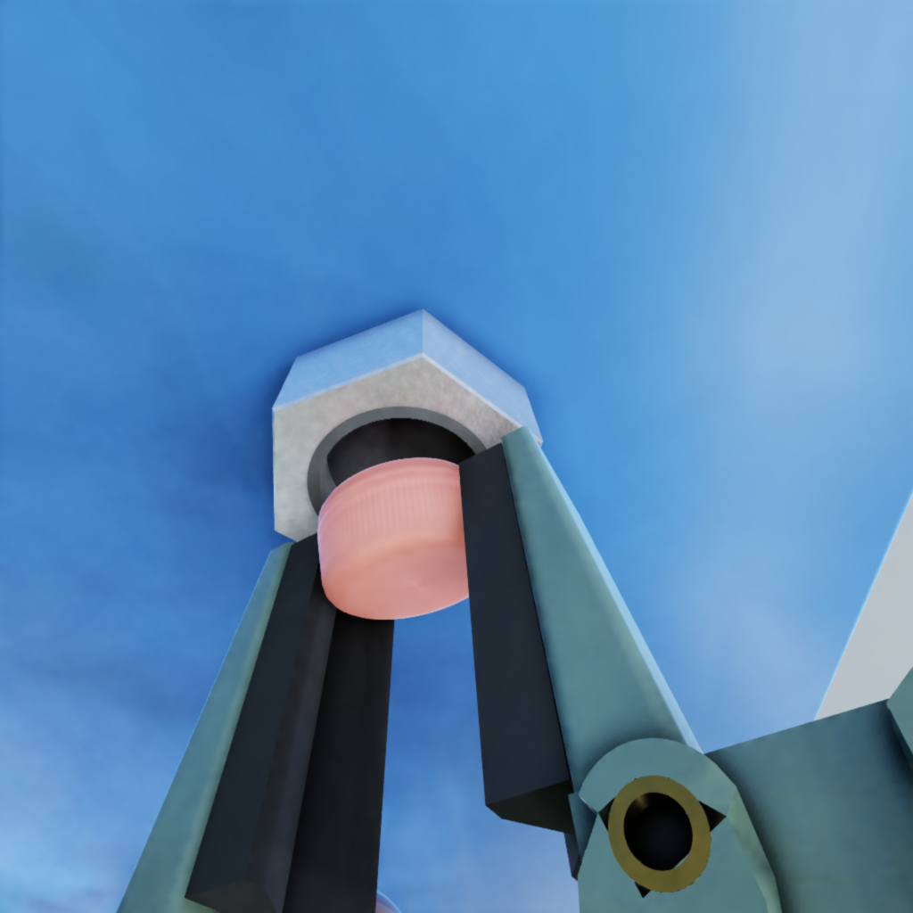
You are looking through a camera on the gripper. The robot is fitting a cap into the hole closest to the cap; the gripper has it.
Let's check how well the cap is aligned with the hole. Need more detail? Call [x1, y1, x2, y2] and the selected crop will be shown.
[260, 330, 570, 640]
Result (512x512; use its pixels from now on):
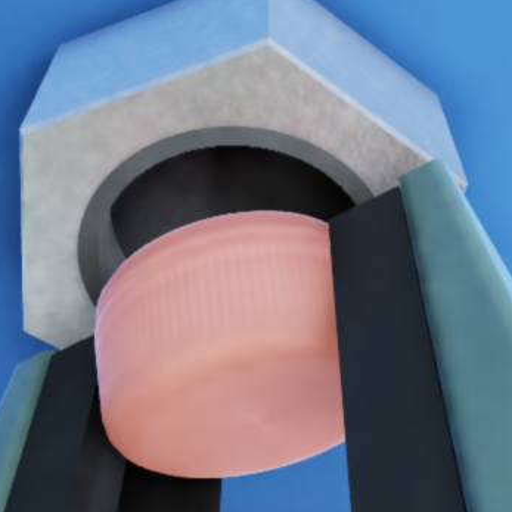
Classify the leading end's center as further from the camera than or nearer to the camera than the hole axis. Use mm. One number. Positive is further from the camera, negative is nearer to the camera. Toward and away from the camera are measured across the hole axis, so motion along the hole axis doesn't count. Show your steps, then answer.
Leading end at (233, 289), hole at (236, 263)
Gap along the axis ≈ 7.2 mm
Pushed straight in, it lands at (235, 247)
Its miss has a component of 15.1 px nearer to the camera
Scale that way ≈ 7.29 px/mm
Offset = 15.1 / 7.29 = 2.1 mm
Answer: -2.1
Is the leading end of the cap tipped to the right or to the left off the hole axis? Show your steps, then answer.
Leading end at (233, 289)
10 mm back along its center line: (251, 375)
If it were straight, that would be at (230, 357)
The difference has a component of 22.8 px to the right
At about 10.64 px/mm, that's 22.8 / 10.64 = 2.1 mm
Its rear end leans asin(2.1 / 10) = 12° that way, so its leading end points to the left
Answer: Left
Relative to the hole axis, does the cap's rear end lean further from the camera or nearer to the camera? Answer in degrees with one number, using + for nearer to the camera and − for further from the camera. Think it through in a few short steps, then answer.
Leading end at (233, 289)
10 mm back along its center line: (251, 375)
If it were straight, that would be at (230, 357)
The difference has a component of 22.3 px further from the camera
At about 7.74 px/mm, that's 22.3 / 7.74 = 2.9 mm
Its rear end leans asin(2.9 / 10) = 17° that way, so its leading end points nearer to the camera
Answer: -17
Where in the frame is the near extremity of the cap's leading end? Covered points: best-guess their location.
(247, 203)
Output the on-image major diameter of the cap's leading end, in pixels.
272 px
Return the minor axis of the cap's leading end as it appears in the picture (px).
148 px
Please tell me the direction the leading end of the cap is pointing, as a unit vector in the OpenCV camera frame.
[-0.24, -0.77, 0.59]
